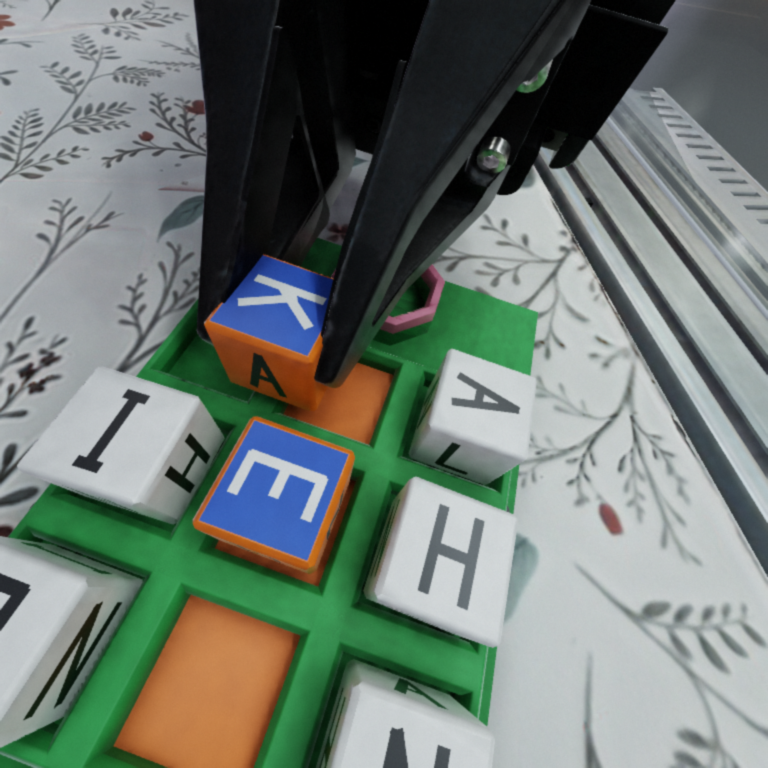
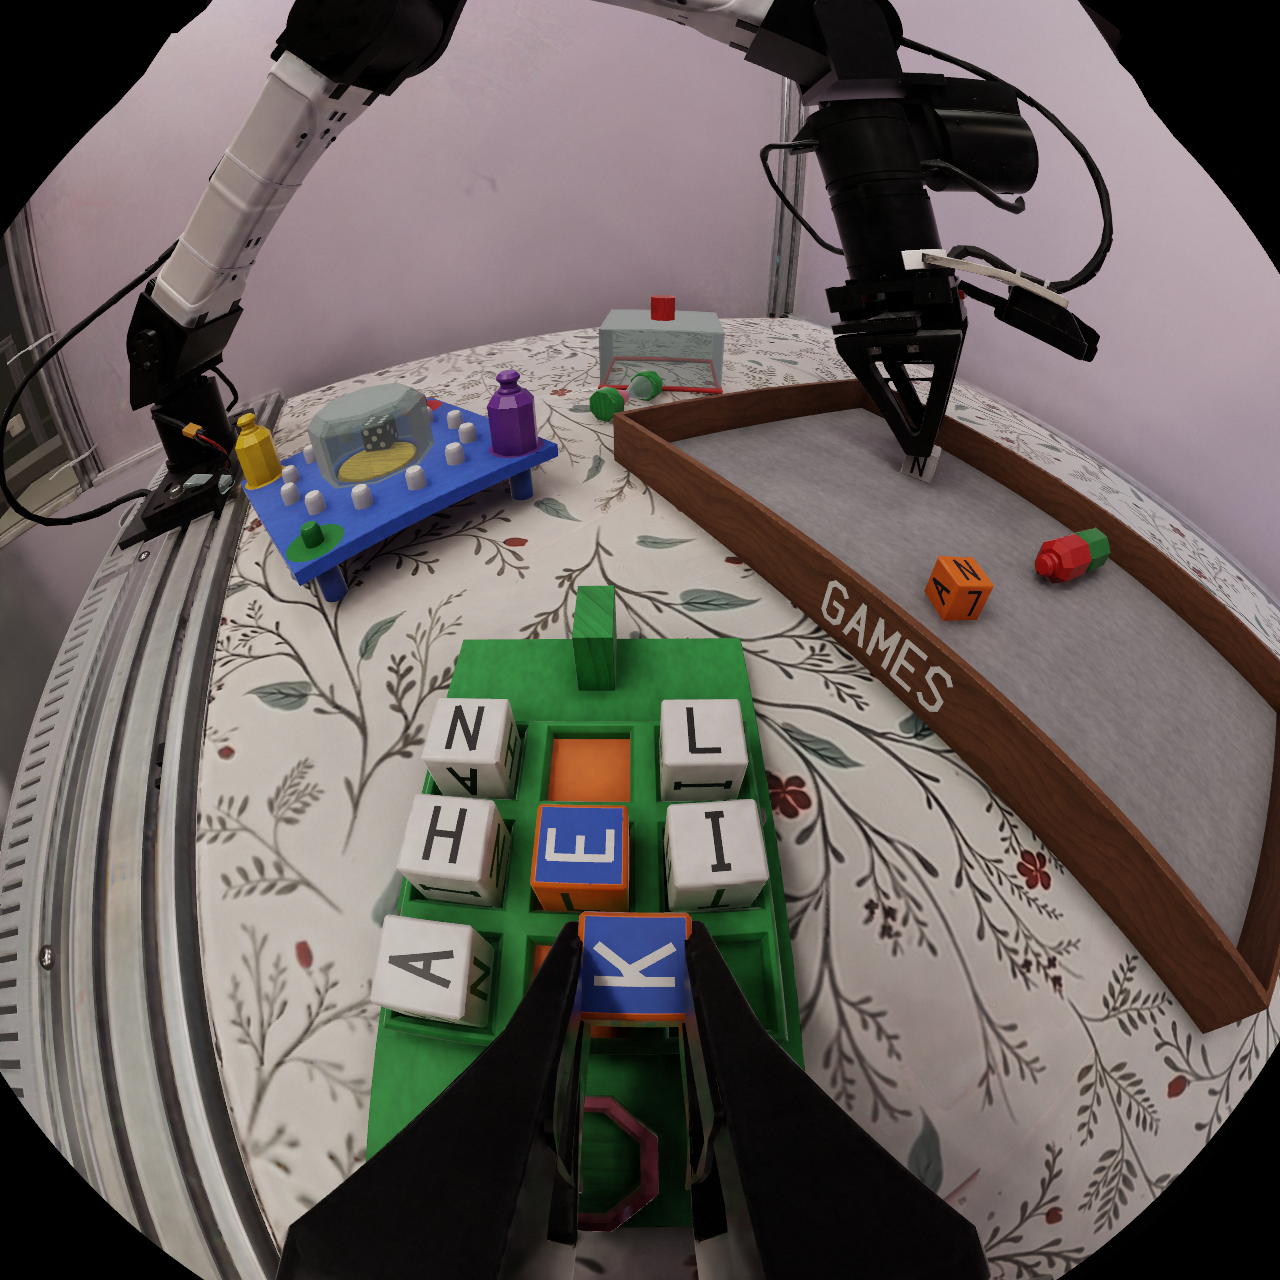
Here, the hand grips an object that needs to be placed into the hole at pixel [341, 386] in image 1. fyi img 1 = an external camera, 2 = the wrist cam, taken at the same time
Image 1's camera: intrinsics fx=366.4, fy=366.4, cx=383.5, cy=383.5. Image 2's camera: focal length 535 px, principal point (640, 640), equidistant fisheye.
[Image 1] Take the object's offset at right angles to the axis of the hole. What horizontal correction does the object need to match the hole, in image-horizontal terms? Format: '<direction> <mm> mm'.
right 11.1 mm
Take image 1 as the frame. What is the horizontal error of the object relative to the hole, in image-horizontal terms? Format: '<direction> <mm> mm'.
left 11.1 mm
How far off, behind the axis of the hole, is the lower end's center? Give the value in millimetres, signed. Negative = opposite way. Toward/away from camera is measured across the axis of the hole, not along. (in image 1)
3.7
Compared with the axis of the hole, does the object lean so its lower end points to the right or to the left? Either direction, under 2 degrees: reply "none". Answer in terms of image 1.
none
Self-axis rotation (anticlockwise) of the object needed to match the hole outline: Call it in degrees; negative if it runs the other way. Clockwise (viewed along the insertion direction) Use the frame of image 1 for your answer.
1
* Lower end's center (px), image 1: (292, 362)
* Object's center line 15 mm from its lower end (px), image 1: (285, 319)
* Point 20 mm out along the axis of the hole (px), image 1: (345, 335)
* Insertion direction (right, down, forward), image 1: [-0.14, 0.48, 0.86]
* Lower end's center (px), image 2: (634, 981)
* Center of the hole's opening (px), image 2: (579, 988)
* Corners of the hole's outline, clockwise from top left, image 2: (528, 936), (634, 939), (635, 1041), (521, 1037)
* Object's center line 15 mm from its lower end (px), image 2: (634, 969)
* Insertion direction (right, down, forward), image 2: [0.00, 0.71, 0.71]
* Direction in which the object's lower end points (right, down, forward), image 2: [-0.01, 0.71, 0.70]
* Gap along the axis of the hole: 5.3 mm
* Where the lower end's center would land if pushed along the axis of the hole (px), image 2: (634, 984)
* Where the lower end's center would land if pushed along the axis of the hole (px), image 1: (293, 373)
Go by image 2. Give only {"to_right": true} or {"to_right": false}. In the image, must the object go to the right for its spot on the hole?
{"to_right": false}
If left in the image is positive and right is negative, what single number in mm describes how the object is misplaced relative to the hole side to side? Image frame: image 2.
-11.6 mm
